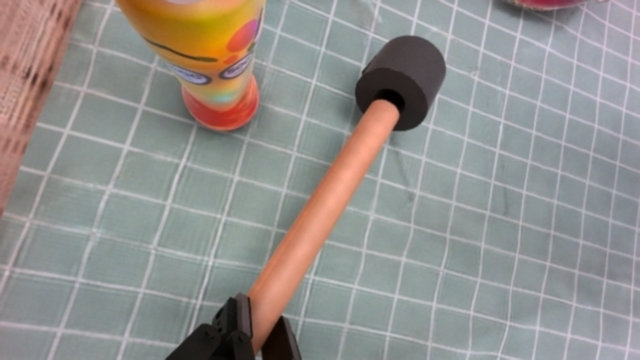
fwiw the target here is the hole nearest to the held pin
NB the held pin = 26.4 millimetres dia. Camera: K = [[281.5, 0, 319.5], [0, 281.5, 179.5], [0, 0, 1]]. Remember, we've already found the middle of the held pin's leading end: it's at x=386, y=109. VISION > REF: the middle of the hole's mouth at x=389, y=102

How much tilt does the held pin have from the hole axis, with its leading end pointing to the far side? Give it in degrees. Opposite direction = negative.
-9
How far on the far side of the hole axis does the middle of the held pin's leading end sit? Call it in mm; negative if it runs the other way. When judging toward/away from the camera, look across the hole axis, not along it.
0
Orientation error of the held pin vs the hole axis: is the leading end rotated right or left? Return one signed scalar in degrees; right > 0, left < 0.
0
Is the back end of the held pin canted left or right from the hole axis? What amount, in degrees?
0°
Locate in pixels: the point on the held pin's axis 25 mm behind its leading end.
x=372, y=131
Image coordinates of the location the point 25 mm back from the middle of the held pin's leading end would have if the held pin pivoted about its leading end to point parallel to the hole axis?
x=374, y=129
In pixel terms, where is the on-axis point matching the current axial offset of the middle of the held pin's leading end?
x=385, y=108
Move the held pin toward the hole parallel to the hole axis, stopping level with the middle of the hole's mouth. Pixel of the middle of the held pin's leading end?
x=389, y=103
